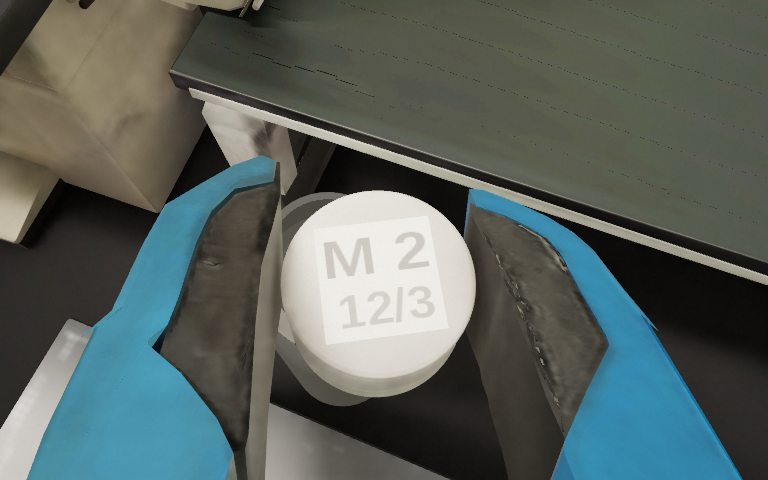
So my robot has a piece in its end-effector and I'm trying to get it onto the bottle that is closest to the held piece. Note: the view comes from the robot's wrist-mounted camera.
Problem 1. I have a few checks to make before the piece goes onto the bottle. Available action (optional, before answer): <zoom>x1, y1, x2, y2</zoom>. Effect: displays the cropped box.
<zoom>80, 20, 540, 480</zoom>
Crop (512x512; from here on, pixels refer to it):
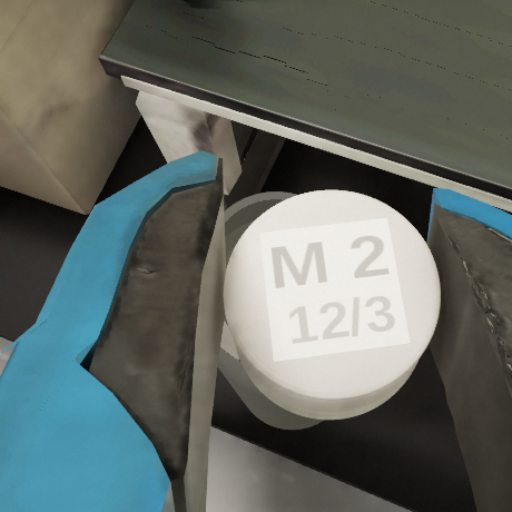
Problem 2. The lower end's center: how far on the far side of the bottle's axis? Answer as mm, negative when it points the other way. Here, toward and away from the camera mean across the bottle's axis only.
-19.3
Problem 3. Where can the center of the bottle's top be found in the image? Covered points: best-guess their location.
[274, 257]
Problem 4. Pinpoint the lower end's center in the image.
[329, 322]
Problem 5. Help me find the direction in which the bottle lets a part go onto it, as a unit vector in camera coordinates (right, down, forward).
[-0.04, 0.36, 0.93]
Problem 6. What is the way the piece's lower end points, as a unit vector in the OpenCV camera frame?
[-0.04, 0.35, 0.94]
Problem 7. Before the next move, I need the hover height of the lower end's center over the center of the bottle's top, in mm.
9.1
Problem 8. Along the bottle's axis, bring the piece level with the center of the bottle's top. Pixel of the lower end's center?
[328, 332]
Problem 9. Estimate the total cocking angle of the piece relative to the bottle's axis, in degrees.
1
